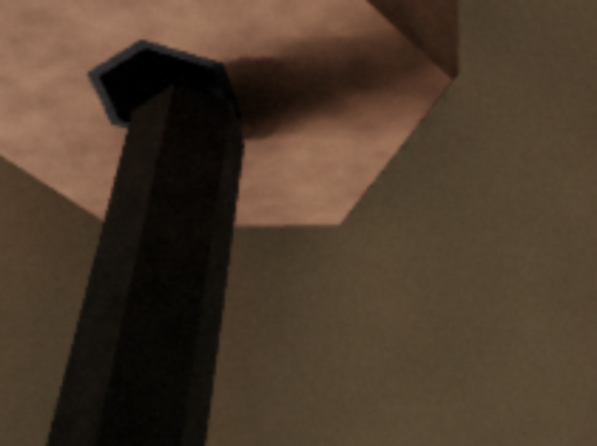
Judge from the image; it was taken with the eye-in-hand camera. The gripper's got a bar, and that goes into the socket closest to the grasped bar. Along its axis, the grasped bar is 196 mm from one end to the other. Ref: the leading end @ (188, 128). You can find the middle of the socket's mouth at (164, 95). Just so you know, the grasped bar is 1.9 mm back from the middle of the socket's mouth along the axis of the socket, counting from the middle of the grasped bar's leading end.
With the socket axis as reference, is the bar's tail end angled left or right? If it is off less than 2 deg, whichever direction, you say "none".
none
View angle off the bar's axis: 43 deg
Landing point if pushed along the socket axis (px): (191, 111)
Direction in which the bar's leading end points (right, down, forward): [0.17, -0.68, 0.72]
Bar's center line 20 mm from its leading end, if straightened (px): (146, 338)
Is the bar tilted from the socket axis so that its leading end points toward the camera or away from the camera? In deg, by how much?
Away, 10 deg
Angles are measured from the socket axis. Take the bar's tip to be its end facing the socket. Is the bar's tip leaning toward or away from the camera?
It's leaning away from the camera.
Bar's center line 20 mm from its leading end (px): (152, 313)
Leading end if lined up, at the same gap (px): (160, 113)
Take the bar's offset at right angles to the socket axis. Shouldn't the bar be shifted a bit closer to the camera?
Yes
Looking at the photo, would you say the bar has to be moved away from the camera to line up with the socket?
No
